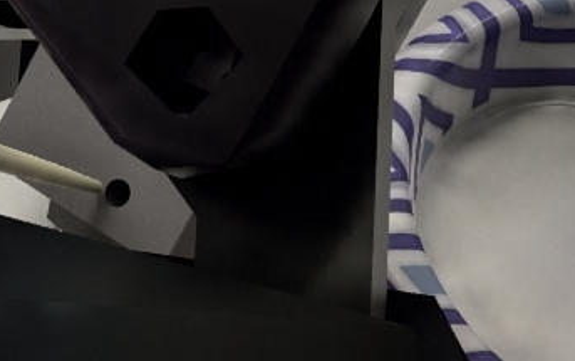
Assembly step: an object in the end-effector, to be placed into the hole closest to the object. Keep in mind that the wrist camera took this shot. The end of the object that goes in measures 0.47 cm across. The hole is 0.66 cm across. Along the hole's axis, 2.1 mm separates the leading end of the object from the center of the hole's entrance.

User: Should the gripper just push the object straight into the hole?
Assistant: No. Move the object 4.0 mm toward the camera. Then slide it straight in.
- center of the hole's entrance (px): (117, 193)
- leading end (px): (98, 187)
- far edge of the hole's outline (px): (105, 189)
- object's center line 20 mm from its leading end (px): (53, 173)
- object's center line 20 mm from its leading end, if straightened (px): (53, 174)
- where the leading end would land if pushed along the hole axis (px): (102, 189)
